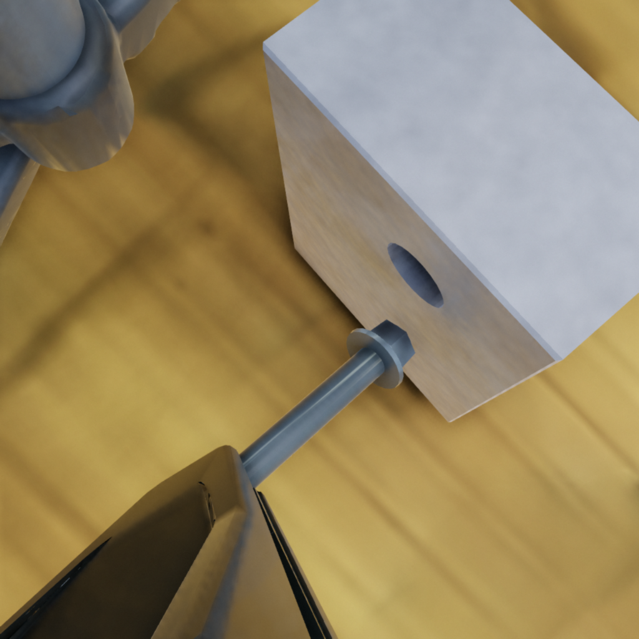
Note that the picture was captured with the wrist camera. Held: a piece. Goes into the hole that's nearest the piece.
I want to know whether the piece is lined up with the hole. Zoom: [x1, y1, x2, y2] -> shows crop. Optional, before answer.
[130, 170, 470, 510]
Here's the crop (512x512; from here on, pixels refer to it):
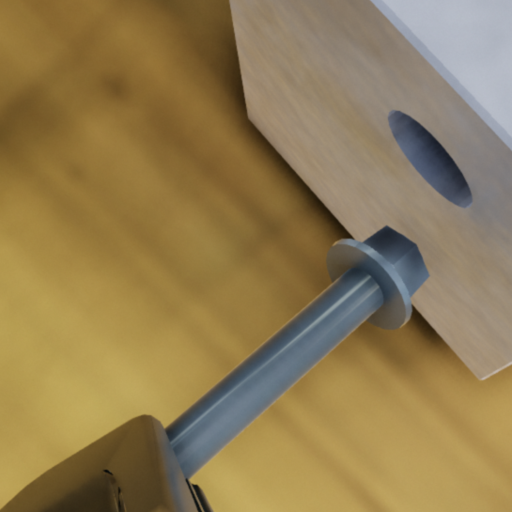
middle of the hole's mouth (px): [429, 159]
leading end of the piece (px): [403, 253]
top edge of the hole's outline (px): [388, 112]
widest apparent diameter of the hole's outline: 125 px
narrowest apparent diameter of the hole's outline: 35 px
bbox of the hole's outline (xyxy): [387, 109, 472, 208]
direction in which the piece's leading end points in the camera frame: [0.69, -0.55, 0.47]
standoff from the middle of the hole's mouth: 5.9 mm
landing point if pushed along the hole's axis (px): [447, 216]
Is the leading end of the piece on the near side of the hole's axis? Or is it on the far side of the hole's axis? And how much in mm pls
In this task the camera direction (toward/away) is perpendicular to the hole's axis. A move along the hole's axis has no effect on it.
far side, 8.5 mm
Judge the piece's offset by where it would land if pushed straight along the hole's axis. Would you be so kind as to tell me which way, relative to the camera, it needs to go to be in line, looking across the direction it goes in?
Toward the camera
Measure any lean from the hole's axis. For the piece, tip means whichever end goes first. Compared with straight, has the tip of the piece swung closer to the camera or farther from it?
farther
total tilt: 19.9°
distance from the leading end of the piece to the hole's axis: 10.1 mm
